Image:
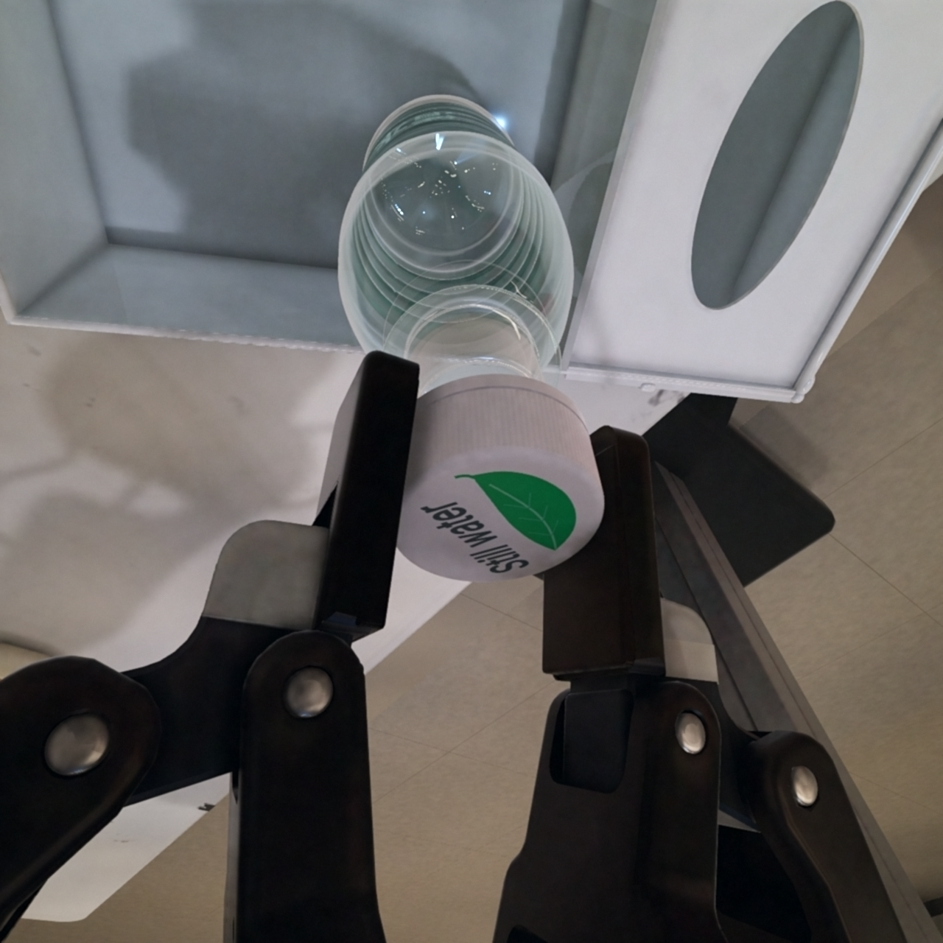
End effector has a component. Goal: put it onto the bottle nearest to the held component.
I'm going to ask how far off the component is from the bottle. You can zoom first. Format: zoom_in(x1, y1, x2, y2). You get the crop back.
zoom_in(350, 280, 700, 630)
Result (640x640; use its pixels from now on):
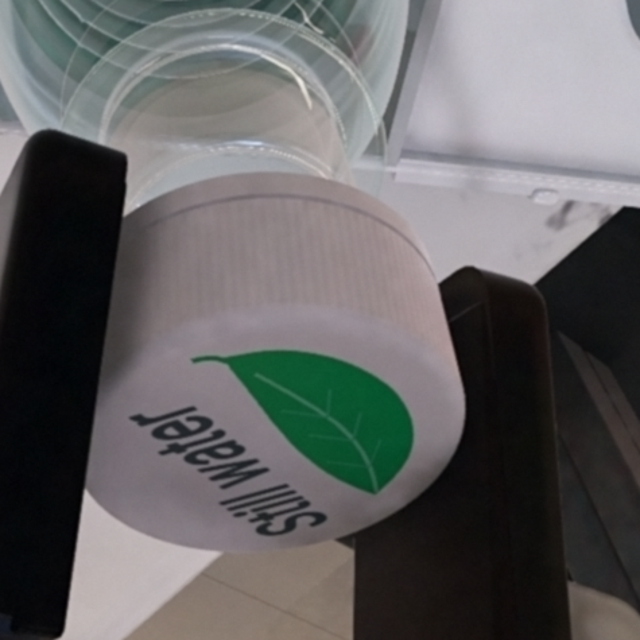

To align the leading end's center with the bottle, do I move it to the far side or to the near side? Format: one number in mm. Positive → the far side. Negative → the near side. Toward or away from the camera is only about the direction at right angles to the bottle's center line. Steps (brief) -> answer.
Leading end at (250,315), bottle at (235,258)
Gap along the axis ≈ 6.8 mm
Pushed straight on, it lands at (243,272)
Its miss has a component of 15.1 px to the far side
Scale that way ≈ 8.78 px/mm
Offset = 15.1 / 8.78 = 1.7 mm
Answer: -1.7

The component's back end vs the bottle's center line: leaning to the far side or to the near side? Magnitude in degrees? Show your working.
If it were straight, the component would be seen about 37° from end-on
It's seen about 46° from end-on
Its back end leans 46 - 37 = 9° to the far side, so its leading end points to the near side
Answer: 9° to the far side
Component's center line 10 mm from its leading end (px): (262,401)
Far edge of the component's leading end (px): (268,425)
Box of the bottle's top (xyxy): [99, 135, 370, 364]
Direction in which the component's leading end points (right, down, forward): [-0.08, -0.74, 0.67]
